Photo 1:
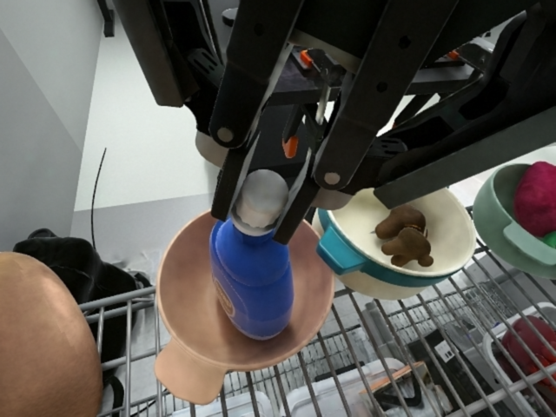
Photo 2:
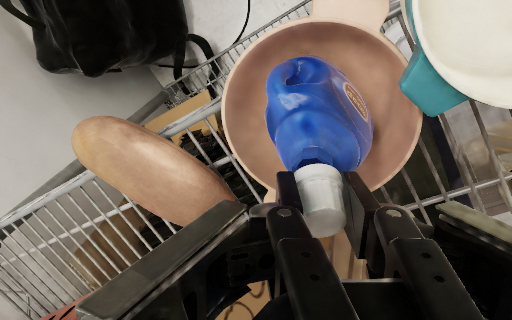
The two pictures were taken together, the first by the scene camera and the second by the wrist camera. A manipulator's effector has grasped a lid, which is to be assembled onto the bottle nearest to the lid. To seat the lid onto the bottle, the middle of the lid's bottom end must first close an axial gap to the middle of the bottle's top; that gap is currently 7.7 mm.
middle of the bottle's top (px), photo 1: [252, 219]
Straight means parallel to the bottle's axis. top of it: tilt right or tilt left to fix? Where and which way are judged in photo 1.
left
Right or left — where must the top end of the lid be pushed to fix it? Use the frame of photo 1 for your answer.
It must be pushed to the left.
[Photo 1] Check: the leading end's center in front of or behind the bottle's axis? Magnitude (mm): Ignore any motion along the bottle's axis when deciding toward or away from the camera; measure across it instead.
in front, 0.8 mm
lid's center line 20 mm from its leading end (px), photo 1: [264, 195]
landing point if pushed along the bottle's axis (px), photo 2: [315, 173]
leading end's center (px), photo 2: [314, 182]
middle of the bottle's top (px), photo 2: [312, 173]
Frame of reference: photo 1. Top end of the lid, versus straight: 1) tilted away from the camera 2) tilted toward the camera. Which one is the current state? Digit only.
2
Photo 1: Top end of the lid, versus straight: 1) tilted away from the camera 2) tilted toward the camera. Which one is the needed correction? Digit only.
1
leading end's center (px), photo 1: [255, 211]
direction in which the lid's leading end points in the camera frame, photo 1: [-0.26, 0.34, 0.90]
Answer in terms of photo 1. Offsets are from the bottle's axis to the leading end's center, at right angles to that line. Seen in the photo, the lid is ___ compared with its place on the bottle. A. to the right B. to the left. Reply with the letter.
A
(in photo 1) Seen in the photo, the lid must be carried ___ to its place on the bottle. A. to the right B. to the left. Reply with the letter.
B
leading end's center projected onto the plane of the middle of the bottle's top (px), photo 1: [255, 220]
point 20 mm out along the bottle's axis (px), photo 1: [251, 193]
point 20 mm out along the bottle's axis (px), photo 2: [307, 197]
